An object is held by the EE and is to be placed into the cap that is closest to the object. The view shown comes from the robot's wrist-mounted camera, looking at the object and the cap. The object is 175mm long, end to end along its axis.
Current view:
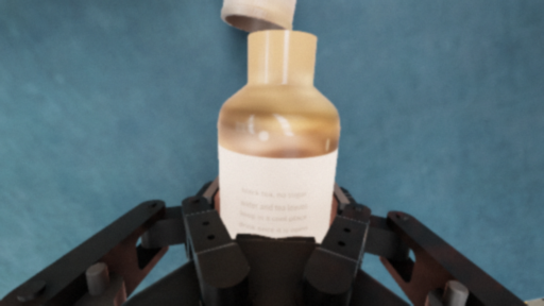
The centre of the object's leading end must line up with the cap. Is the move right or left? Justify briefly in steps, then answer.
Leading end at (282, 38), cap at (256, 27)
Gap along the axis ≈ 7.4 mm
Pushed straight in, it lands at (285, 21)
Its miss has a component of 27.5 px right
Scale that way ≈ 1.87 px/mm
Offset = 27.5 / 1.87 = 14.7 mm
Answer: left
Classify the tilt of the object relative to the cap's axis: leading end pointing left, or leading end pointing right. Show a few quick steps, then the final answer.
Leading end at (282, 38)
50 mm back along its center line: (277, 136)
If it were straight, that would be at (263, 134)
The difference has a component of 14.3 px right
At about 1.76 px/mm, that's 14.3 / 1.76 = 8.1 mm
Its rear end leans asin(8.1 / 50) = 9° that way, so its leading end points left
Answer: left
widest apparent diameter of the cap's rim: 64 px
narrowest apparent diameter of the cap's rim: 15 px
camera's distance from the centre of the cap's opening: 15.0 cm
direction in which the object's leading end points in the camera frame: [0.04, -0.95, -0.30]
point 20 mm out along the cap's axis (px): (250, 62)
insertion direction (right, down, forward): [0.20, -0.94, -0.29]
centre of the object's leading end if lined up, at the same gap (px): (254, 40)
